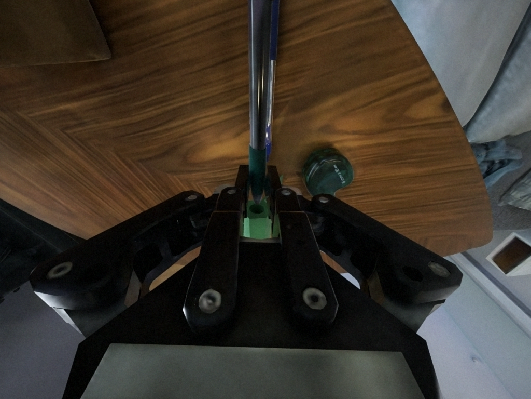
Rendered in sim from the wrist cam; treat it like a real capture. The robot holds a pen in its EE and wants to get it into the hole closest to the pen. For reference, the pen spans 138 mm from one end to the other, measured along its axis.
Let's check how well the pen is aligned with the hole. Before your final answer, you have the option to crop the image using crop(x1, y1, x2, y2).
crop(200, 130, 300, 230)
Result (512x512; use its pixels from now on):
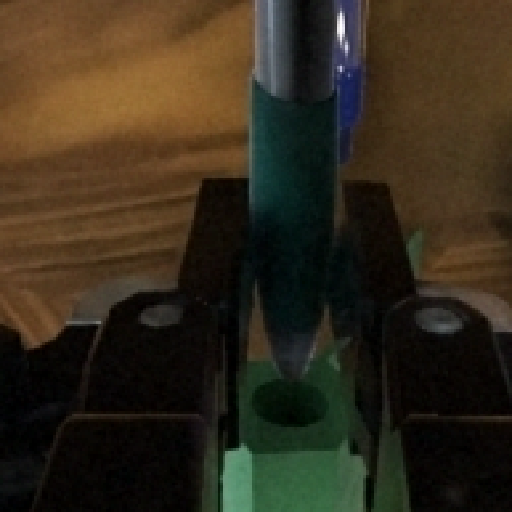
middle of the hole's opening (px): [289, 402]
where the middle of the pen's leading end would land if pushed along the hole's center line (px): [290, 421]
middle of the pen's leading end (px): [290, 376]
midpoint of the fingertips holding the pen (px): [291, 242]
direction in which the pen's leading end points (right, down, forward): [-0.05, 0.69, 0.72]
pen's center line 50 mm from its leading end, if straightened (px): [292, 71]

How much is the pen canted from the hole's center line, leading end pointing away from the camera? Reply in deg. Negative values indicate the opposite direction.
7

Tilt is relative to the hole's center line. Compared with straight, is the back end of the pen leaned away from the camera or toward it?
Toward the camera
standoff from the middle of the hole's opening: 10 mm

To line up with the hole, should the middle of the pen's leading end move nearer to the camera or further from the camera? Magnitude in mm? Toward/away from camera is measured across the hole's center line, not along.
further, 5 mm

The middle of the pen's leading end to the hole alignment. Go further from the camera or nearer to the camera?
further
